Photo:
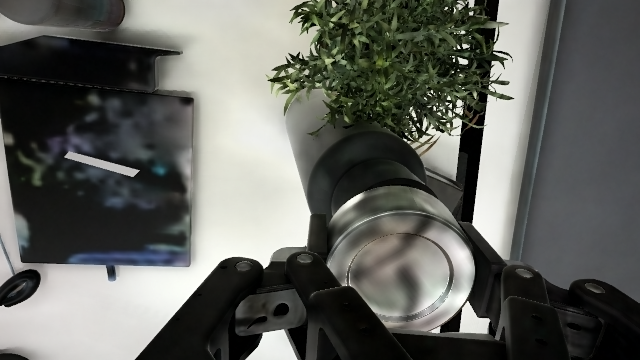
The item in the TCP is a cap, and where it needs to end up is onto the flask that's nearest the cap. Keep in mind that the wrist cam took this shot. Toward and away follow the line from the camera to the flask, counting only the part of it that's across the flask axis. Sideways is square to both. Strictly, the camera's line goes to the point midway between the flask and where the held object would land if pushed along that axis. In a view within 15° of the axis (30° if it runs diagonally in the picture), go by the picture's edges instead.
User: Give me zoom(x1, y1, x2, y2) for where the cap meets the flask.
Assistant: zoom(230, 120, 470, 360)
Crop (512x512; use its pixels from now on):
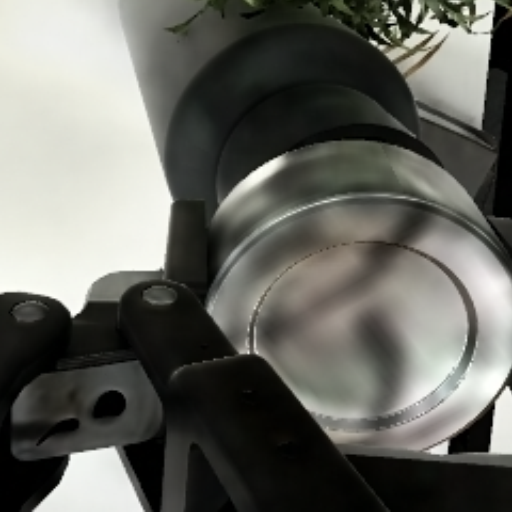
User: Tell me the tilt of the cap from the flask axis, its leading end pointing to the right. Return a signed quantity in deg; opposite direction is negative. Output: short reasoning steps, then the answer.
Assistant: Leading end at [342, 271]
20 mm back along its center line: [359, 332]
If it were straight, that would be at [378, 328]
The difference has a component of 17.7 px to the left
At about 5.7 px/mm, that's 17.7 / 5.7 = 3.1 mm
Its rear end leans asin(3.1 / 20) = 9° that way, so its leading end points to the right
So: 9
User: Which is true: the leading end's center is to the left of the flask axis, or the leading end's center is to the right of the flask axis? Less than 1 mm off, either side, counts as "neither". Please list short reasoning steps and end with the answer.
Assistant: Leading end at [342, 271], flask at [349, 229]
Gap along the axis ≈ 17.4 mm
Pushed straight on, it lands at [316, 231]
Its miss has a component of 28.8 px to the left
Scale that way ≈ 4.57 px/mm
Offset = 28.8 / 4.57 = 6.3 mm
So: left
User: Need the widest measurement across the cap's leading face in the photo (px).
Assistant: 291
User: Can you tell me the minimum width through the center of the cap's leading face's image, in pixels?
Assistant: 247
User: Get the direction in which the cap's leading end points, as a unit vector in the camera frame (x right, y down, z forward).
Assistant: [0.02, -0.37, 0.93]
